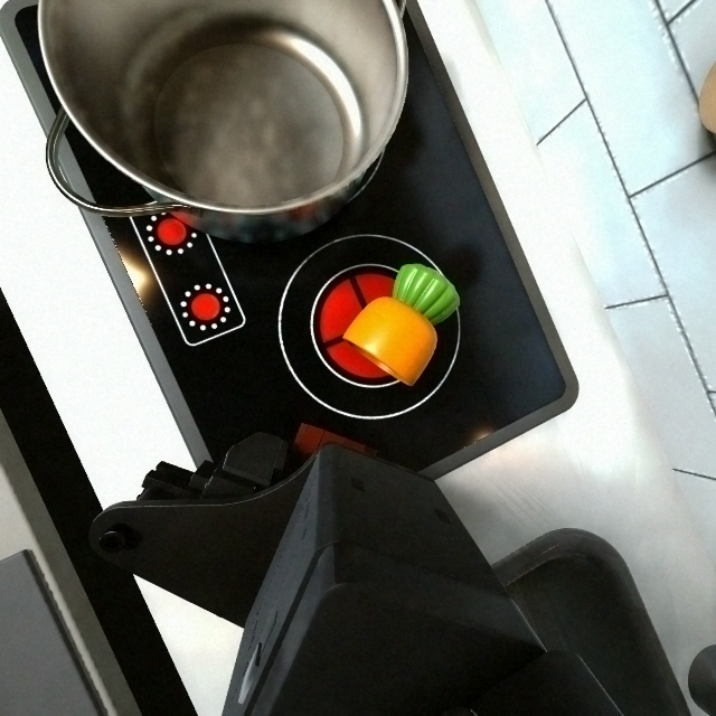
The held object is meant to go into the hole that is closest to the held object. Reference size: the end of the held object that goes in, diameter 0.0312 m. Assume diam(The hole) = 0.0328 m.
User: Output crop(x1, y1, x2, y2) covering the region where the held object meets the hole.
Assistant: crop(250, 280, 470, 500)
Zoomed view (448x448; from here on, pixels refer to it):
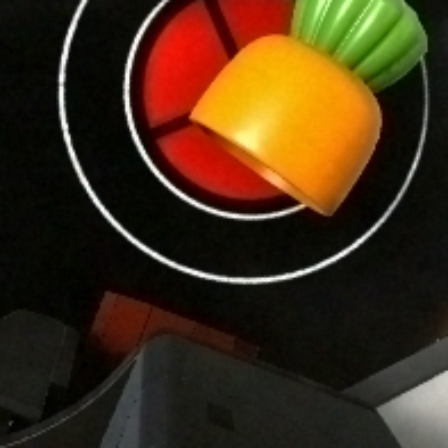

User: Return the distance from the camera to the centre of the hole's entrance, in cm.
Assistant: 16.9 cm

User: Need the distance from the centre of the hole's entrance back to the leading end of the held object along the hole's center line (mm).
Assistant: 33.4 mm

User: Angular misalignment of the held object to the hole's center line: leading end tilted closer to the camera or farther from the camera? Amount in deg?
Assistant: farther, 11 degrees

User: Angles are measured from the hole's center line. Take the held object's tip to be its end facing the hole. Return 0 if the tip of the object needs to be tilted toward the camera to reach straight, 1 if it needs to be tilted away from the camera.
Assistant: 0

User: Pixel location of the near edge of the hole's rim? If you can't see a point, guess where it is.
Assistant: (260, 162)

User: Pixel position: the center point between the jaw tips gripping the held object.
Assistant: (148, 413)

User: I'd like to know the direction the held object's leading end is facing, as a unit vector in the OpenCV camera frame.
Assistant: [0.35, -0.91, 0.24]

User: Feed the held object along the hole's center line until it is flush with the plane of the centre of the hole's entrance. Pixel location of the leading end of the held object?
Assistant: (282, 178)

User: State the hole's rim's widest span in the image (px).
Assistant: 155 px

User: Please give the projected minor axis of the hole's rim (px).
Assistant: 10 px

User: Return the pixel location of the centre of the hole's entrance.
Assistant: (258, 167)

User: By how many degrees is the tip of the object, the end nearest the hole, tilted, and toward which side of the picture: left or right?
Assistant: 15° to the left

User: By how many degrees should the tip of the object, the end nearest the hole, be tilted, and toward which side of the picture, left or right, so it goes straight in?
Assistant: 15° to the right

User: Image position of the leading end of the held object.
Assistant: (183, 318)

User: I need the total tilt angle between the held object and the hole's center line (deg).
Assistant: 18 degrees
